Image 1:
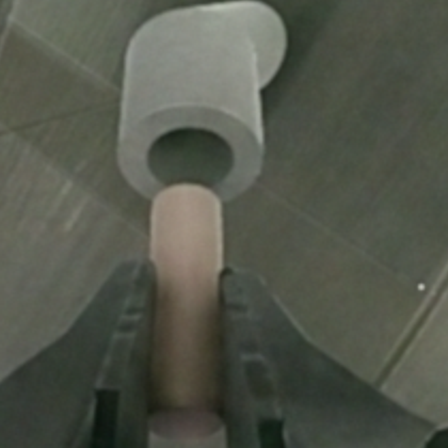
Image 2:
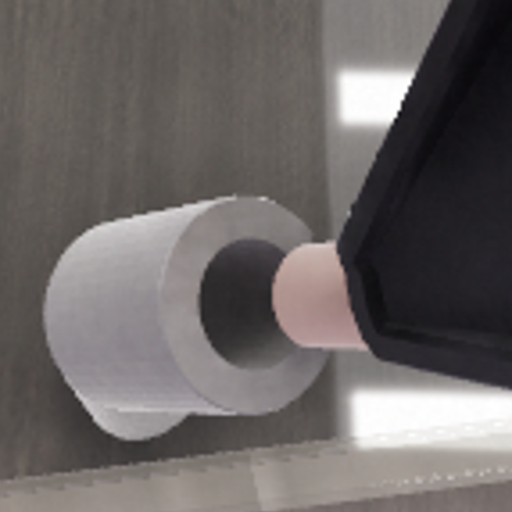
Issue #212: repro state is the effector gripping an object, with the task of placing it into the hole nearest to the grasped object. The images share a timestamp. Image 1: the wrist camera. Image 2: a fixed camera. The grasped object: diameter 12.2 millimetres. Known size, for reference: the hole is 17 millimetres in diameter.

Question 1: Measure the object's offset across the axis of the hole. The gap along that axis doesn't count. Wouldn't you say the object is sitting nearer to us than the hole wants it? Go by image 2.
Yes
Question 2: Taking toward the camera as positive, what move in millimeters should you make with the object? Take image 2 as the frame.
-0.8 mm
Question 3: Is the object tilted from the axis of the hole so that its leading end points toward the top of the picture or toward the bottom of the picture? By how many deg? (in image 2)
2° up
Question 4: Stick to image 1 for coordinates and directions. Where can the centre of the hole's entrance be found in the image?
[190, 159]
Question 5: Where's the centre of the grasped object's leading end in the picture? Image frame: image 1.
[186, 207]
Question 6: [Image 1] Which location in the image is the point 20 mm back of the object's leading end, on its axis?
[185, 297]
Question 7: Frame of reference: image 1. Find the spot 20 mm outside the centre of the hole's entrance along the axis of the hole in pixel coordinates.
[189, 238]
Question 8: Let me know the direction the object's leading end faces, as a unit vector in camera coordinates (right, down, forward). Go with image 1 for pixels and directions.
[0.00, -0.67, 0.74]
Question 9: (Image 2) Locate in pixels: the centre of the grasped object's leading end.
[313, 295]
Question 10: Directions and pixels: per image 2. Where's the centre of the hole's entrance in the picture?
[254, 304]
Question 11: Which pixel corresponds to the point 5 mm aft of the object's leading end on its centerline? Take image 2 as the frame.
[341, 295]
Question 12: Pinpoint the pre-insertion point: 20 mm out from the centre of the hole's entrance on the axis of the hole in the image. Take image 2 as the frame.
[357, 294]
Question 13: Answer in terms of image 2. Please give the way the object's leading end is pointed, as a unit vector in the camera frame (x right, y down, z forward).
[-0.66, 0.05, 0.75]
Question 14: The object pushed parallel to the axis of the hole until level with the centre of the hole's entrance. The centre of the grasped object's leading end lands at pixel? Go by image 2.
[249, 301]
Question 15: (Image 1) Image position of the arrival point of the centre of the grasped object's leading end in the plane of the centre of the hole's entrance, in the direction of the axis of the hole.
[187, 157]
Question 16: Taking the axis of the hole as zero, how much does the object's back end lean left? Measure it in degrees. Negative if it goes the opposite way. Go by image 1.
0
